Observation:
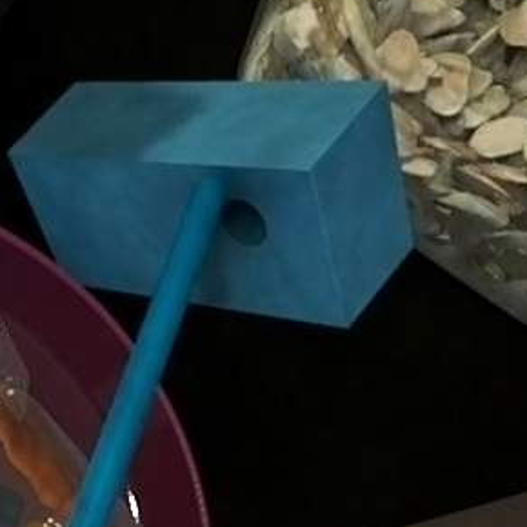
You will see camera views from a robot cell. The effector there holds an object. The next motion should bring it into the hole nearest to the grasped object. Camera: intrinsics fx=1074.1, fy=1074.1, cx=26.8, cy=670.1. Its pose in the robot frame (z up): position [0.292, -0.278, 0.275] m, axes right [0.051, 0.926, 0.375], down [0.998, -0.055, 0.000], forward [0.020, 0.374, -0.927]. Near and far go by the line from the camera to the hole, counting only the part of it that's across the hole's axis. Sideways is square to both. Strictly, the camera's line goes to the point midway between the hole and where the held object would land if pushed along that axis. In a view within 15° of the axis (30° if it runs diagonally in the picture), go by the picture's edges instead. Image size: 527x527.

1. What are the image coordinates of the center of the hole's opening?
[243, 222]
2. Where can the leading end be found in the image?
[211, 187]
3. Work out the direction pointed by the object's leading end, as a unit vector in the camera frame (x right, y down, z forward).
[0.33, -0.89, 0.31]
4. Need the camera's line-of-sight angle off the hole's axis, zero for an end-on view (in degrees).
52
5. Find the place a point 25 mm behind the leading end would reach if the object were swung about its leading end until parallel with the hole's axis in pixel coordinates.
[143, 263]
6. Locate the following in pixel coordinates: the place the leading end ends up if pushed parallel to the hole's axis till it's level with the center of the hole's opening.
[219, 178]
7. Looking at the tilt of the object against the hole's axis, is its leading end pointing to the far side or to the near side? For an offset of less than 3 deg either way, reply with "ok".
Far side
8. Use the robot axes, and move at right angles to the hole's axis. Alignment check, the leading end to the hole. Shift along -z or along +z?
-z
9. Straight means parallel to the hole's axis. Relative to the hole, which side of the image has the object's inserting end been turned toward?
Left
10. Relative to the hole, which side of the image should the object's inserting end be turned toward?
Right
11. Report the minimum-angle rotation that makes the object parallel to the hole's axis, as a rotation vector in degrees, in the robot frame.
[7, 7, -16]
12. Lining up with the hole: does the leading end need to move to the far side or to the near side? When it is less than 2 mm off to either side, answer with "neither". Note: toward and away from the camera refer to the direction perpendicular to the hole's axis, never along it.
Far side
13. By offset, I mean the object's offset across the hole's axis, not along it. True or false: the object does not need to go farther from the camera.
False
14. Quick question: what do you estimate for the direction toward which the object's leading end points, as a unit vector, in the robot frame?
[-0.87, 0.47, -0.16]
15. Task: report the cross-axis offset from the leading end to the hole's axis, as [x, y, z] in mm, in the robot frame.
[7.6, 7.7, -3.1]
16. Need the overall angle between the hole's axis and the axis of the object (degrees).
19
